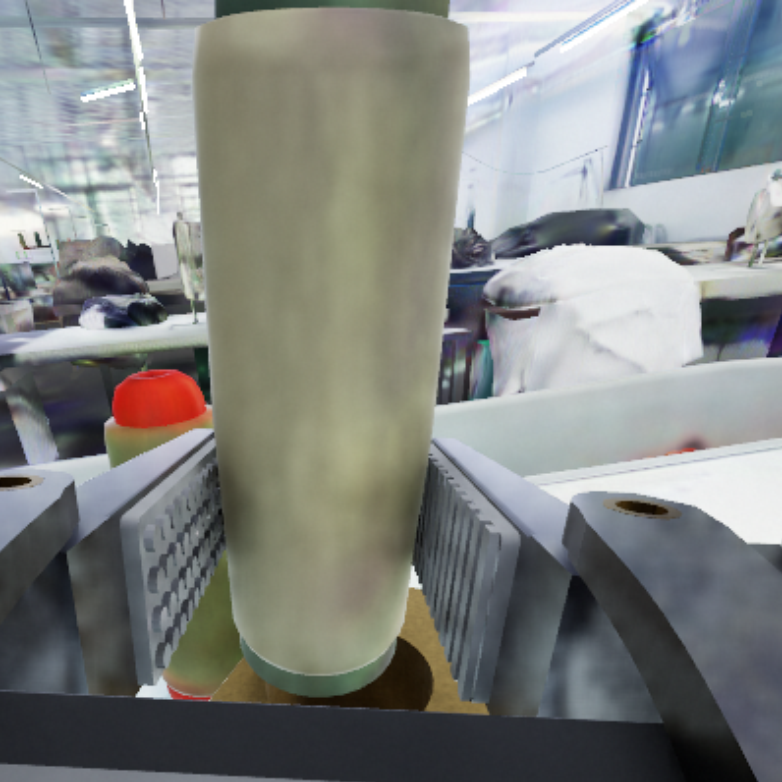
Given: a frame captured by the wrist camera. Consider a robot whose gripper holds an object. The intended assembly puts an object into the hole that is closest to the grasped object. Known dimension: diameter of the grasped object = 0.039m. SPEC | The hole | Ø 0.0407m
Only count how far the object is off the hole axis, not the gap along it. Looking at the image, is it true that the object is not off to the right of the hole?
Yes
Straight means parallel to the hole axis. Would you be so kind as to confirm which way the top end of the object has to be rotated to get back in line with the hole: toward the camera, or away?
Away
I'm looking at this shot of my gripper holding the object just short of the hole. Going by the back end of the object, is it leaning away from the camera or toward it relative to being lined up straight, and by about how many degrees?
Toward the camera, 9.6°
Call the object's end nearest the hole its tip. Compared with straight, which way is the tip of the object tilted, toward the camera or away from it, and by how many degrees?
Away from the camera, 9.6°
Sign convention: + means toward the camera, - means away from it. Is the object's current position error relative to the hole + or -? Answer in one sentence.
The error is -.
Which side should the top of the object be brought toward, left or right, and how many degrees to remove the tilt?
Left, 4.0°
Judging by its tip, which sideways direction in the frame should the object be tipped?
Right
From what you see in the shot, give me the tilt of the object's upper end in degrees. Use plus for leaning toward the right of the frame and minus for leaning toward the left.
4.0°
